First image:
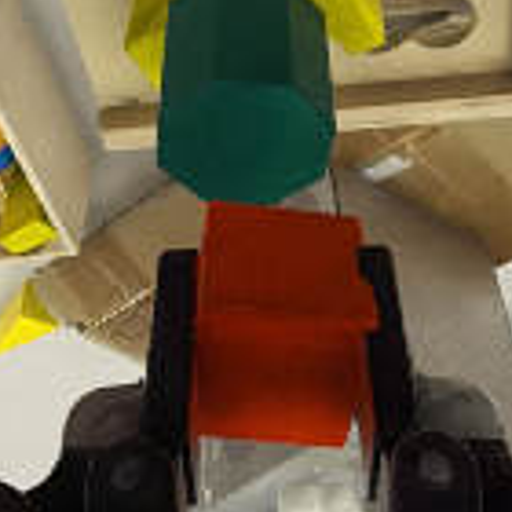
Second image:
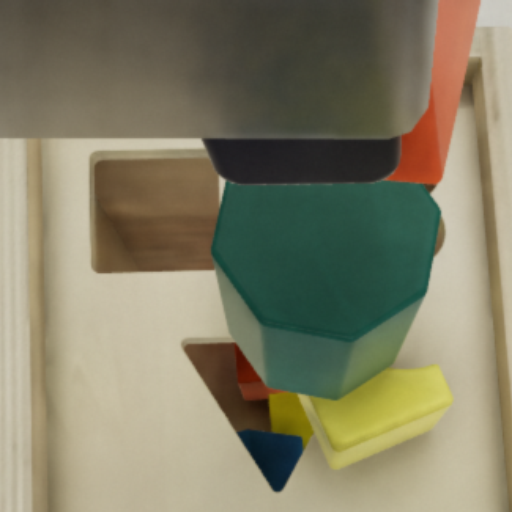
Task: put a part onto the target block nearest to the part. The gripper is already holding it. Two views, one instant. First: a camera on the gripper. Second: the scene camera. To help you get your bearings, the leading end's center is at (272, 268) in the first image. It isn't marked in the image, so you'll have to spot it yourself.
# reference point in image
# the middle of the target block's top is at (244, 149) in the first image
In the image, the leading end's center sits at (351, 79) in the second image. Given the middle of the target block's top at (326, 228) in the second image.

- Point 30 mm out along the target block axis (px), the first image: (241, 264)
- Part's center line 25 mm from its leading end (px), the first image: (276, 367)
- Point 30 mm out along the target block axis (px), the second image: (330, 115)
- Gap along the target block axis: 29.1 mm
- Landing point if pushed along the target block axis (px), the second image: (342, 196)
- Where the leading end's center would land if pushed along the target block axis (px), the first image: (272, 157)
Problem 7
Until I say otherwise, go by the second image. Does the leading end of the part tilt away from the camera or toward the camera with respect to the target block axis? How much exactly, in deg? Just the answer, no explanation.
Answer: Toward, 1 degree
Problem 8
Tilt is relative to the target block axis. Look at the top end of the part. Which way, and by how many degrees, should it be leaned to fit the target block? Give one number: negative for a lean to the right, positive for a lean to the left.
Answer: -14°
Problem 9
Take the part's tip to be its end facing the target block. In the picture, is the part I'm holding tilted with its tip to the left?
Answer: No
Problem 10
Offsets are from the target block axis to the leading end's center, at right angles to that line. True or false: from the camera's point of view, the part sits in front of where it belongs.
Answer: False
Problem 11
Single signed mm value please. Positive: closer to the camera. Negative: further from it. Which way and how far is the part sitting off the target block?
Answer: -5.9
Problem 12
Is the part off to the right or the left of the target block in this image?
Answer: The right
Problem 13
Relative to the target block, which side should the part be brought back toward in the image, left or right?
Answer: Left
